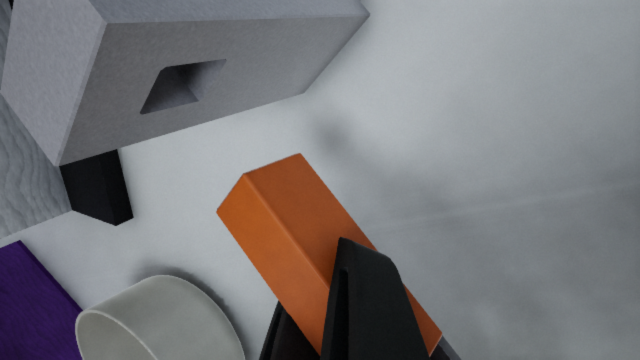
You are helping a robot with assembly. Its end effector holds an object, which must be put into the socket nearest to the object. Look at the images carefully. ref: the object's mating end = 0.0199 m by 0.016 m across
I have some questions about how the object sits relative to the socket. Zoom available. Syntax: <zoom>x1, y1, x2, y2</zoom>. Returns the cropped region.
<zoom>40, 0, 390, 350</zoom>
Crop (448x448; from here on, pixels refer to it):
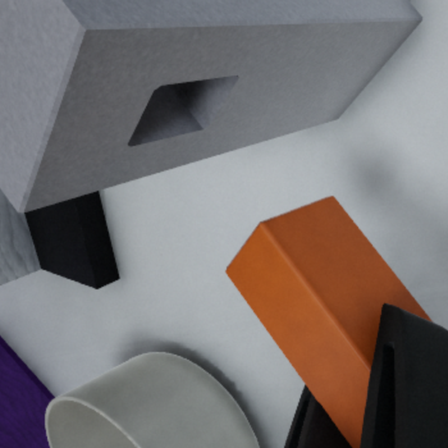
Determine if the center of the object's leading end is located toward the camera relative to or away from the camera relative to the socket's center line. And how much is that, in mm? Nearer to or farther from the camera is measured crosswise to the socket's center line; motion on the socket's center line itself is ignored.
toward, 4 mm
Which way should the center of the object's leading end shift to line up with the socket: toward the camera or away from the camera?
away
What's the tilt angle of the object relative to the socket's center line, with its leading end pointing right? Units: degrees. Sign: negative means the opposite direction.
1
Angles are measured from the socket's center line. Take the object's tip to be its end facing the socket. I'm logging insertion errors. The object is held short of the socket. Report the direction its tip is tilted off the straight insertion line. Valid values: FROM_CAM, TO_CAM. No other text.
FROM_CAM
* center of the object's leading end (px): (279, 230)
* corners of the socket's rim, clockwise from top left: (156, 86), (241, 74), (207, 128), (125, 147)
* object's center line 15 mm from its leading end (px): (327, 295)
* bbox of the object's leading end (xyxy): [220, 191, 334, 271]
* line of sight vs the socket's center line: 64 deg
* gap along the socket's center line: 31 mm
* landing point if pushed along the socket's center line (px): (180, 103)
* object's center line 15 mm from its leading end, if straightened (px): (329, 294)
